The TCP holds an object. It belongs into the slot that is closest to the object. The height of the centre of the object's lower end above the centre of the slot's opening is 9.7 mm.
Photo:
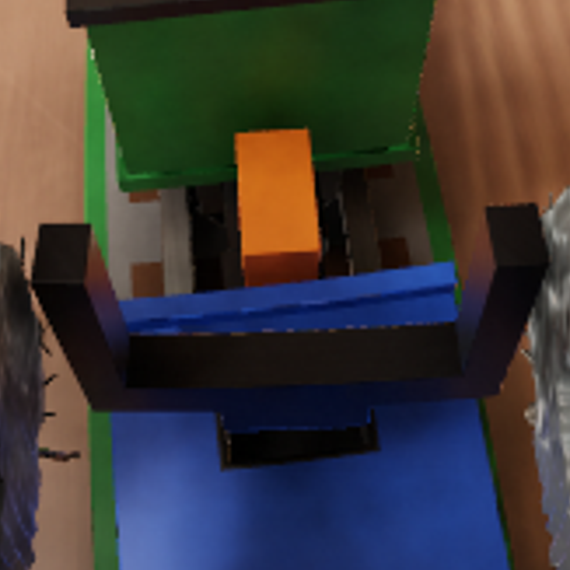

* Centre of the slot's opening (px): (296, 424)
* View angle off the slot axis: 14°
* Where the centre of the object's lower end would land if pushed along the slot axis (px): (294, 424)
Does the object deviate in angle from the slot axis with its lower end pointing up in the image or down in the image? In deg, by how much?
Down, 8°
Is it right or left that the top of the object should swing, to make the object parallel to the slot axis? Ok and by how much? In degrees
Right, 1°
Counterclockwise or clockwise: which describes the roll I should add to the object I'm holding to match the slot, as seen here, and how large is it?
Counterclockwise, 5°.
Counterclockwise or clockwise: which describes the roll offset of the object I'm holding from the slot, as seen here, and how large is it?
Clockwise, 5°.
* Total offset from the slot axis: 0.2 mm
